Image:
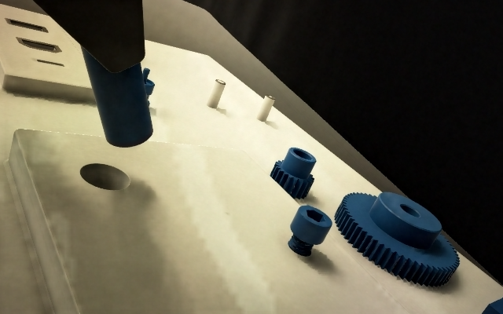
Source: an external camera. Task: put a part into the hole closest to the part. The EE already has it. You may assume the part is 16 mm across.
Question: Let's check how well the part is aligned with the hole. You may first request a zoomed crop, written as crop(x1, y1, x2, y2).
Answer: crop(20, 60, 210, 250)
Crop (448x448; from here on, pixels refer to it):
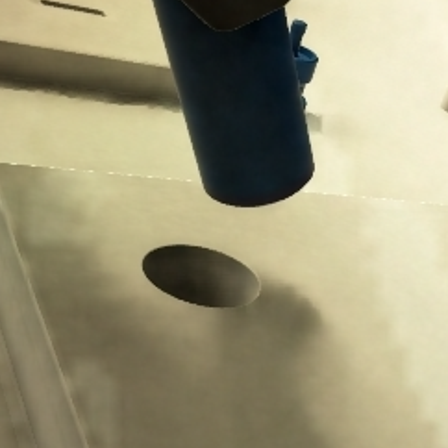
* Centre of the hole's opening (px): [202, 274]
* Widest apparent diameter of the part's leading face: 113 px
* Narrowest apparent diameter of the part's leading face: 62 px
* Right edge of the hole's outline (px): [260, 290]
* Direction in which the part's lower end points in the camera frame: [0.02, 0.78, 0.63]
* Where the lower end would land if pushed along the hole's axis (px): [231, 267]

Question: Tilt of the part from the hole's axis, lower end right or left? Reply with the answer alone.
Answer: Right

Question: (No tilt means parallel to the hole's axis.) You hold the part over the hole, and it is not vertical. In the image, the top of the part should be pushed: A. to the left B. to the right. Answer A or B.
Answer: B

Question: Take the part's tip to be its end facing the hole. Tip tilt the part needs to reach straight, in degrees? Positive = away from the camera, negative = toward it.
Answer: -13.9°

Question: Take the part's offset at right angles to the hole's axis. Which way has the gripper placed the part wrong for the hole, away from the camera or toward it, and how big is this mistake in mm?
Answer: Away from the camera, 4.4 mm.
